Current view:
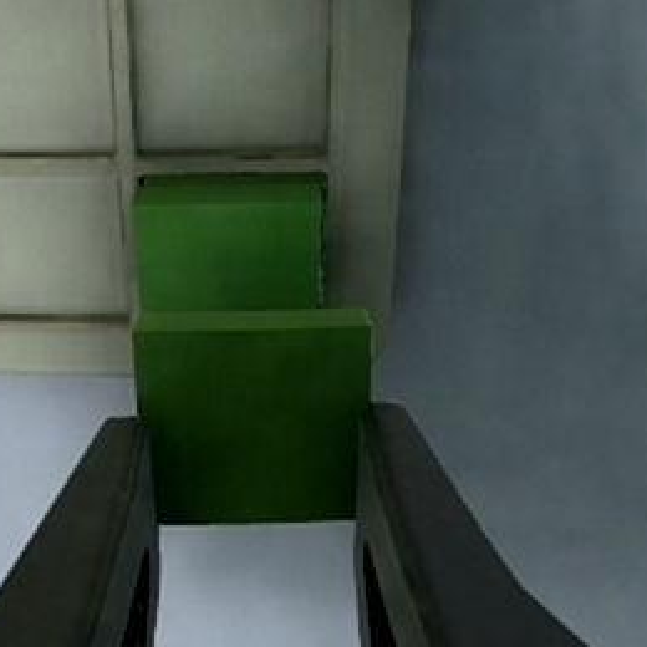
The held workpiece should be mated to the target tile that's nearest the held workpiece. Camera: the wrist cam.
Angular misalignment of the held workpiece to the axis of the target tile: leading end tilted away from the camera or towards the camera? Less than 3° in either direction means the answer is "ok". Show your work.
Leading end at (253, 410)
10 mm back along its center line: (255, 455)
If it were straight, that would be at (255, 472)
The difference has a component of 15.2 px towards the camera
At about 6.49 px/mm, that's 15.2 / 6.49 = 2.3 mm
Its rear end leans asin(2.3 / 10) = 13° that way, so its leading end points away from the camera
So: Away

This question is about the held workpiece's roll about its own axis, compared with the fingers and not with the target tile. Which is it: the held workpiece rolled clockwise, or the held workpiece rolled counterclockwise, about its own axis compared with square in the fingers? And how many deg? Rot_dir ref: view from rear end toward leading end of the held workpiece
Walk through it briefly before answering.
Across its leading end, its midline runs from (142, 411) to (363, 405)
Square in the fingers, that would run from (142, 411) to (363, 405)
So it's rolled about 0°
So: 0°

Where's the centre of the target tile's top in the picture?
(228, 283)

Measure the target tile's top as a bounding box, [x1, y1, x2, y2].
[128, 200, 323, 355]

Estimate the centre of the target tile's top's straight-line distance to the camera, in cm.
12.6 cm

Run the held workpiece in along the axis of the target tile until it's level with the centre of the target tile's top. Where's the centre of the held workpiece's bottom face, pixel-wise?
(249, 283)
